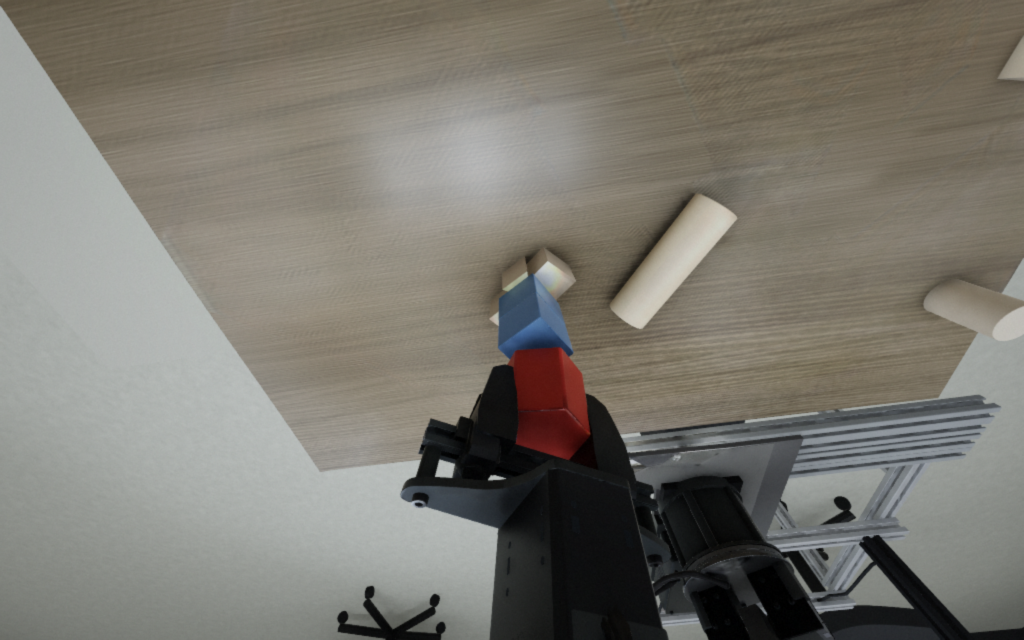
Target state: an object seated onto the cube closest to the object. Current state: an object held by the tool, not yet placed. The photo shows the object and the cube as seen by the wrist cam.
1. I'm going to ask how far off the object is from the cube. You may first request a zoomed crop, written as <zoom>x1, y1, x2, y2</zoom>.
<zoom>420, 250, 640, 470</zoom>
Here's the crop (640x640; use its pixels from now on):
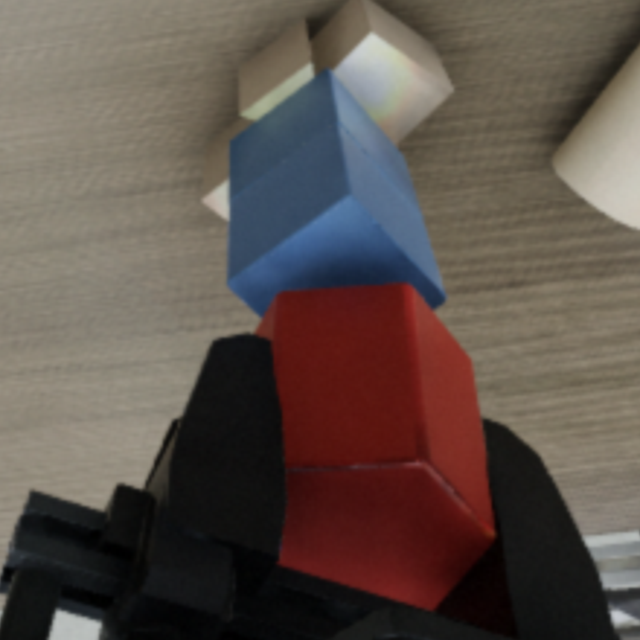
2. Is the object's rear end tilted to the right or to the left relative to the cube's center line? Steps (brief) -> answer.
Leading end at [351, 366]
30 mm back along its center line: [353, 496]
If it were straight, that would be at [369, 484]
The difference has a component of 18.1 px to the left
At about 6.22 px/mm, that's 18.1 / 6.22 = 2.9 mm
Its rear end leans asin(2.9 / 30) = 6° that way, so its leading end points to the right
Final answer: Left
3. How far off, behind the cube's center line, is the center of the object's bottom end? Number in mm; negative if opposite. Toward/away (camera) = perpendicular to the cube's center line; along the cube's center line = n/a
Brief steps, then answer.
Leading end at [351, 366], cube at [338, 294]
Gap along the axis ≈ 5.6 mm
Pushed straight on, it lands at [348, 348]
Its miss has a component of 55.1 px away from the viewer
Scale that way ≈ 4.32 px/mm
Offset = 55.1 / 4.32 = 12.8 mm
Final answer: +12.8
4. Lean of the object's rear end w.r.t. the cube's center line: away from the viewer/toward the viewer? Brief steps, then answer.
If it were straight, the object would be seen about 39° from end-on
It's seen about 44° from end-on
Its rear end leans 44 - 39 = 5° away from the viewer, so its leading end points toward the viewer
Final answer: Away
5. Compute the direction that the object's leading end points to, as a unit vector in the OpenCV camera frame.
[0.06, -0.57, 0.82]
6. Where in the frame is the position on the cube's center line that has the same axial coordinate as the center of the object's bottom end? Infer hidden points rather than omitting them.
[340, 311]
